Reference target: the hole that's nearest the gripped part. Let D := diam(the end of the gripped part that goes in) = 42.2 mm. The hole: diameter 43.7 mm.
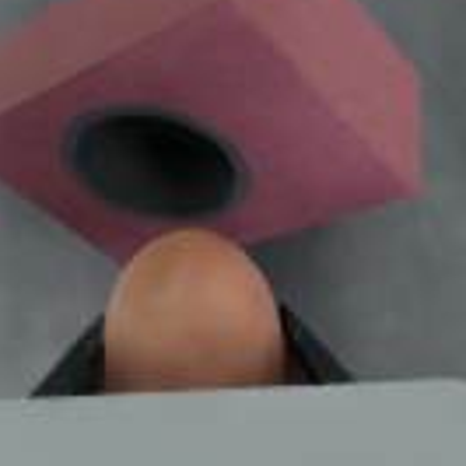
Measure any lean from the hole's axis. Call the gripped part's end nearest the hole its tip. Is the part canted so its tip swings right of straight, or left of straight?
Left
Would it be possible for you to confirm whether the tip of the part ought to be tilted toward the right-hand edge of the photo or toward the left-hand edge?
It ought to be tilted toward the right-hand edge.
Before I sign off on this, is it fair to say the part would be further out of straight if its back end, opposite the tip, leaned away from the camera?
Yes
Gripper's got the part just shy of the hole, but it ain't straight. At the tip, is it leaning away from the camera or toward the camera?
Toward
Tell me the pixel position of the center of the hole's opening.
(154, 168)
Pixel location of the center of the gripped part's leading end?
(189, 233)
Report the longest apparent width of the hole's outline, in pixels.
166
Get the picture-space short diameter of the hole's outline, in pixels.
95
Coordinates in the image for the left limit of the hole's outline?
(74, 149)
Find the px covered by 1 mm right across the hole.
3.8
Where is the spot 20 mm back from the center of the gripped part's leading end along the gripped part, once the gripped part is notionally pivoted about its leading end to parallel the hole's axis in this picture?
(173, 305)
